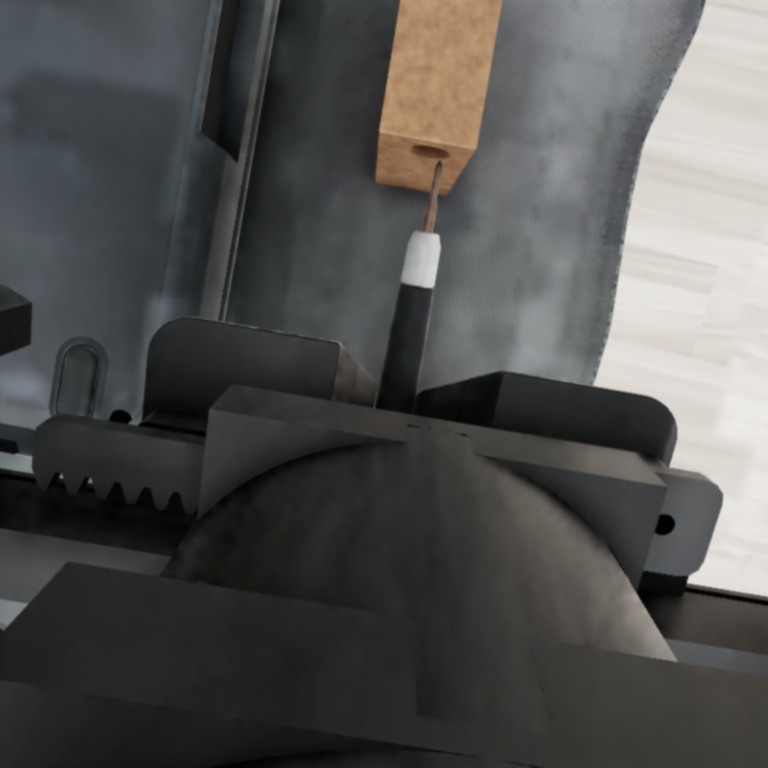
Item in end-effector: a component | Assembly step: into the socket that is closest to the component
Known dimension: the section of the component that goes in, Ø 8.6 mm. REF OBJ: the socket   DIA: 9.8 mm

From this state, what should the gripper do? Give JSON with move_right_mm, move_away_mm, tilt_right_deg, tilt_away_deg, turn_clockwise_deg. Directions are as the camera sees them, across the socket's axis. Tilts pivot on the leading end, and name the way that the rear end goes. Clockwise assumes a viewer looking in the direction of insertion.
{"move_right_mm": -2.8, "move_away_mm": -2.5, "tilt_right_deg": 1, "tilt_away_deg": -10, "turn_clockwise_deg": 0}
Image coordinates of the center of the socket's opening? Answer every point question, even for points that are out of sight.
[428, 152]
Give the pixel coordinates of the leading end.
[440, 157]
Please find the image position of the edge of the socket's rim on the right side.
[450, 155]
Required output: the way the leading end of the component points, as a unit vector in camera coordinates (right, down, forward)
[0.17, -0.95, -0.25]
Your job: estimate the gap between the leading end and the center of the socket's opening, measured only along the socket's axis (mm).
0 mm
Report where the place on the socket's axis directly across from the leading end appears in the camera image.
[428, 152]
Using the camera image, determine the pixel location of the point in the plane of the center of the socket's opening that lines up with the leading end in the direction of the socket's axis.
[440, 156]
